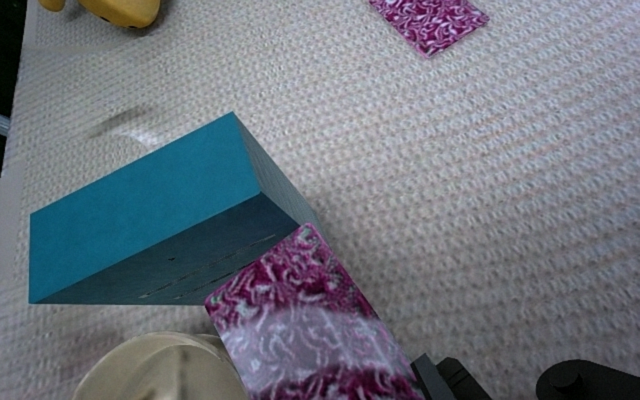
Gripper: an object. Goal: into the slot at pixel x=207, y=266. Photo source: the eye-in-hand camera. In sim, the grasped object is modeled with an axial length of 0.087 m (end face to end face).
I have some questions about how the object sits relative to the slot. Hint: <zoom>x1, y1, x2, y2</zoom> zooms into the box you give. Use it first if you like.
<zoom>0, 20, 380, 400</zoom>
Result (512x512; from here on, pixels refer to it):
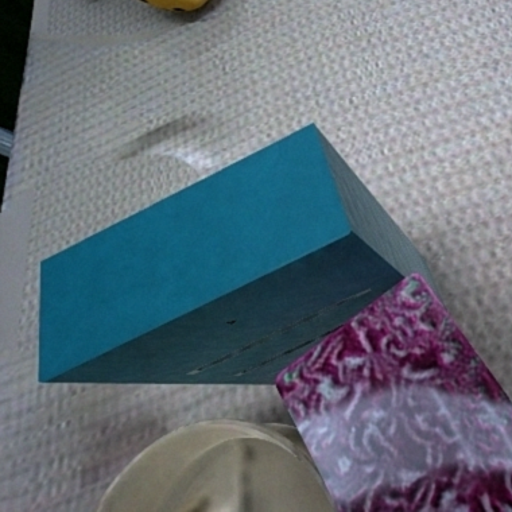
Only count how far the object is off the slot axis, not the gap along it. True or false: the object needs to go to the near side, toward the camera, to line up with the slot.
False
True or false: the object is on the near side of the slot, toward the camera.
True
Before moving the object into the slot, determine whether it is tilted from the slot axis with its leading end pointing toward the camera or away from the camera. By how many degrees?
Away, 4 degrees
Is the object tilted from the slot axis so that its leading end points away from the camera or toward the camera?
Away
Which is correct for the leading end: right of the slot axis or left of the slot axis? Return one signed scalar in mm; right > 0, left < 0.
19.7
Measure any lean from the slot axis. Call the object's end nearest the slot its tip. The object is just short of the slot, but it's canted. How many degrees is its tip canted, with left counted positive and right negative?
+12°
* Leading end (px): (344, 323)
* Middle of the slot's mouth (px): (279, 332)
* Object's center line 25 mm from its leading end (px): (386, 392)
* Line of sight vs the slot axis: 72 degrees
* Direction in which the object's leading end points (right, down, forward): [-0.56, -0.74, 0.37]
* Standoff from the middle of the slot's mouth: 5.7 mm
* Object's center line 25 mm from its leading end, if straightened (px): (369, 402)
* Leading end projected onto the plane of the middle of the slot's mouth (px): (339, 307)
